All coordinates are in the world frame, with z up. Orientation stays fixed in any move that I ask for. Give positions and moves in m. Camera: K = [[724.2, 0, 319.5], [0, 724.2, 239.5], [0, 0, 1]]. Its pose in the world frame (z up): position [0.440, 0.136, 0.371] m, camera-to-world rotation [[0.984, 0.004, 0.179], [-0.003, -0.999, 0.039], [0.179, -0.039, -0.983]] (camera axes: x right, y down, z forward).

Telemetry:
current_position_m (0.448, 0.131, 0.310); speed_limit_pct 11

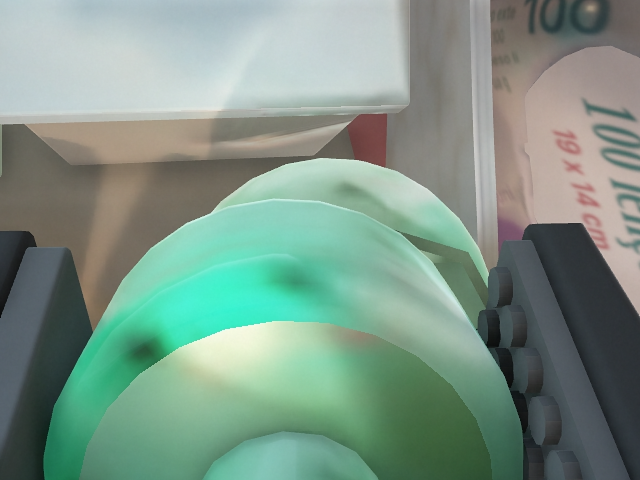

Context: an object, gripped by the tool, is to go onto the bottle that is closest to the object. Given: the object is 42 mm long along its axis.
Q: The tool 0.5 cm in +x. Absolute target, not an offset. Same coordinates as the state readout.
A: (0.453, 0.131, 0.310)
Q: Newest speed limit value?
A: 11%
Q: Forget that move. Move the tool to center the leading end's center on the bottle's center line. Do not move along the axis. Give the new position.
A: (0.463, 0.132, 0.310)
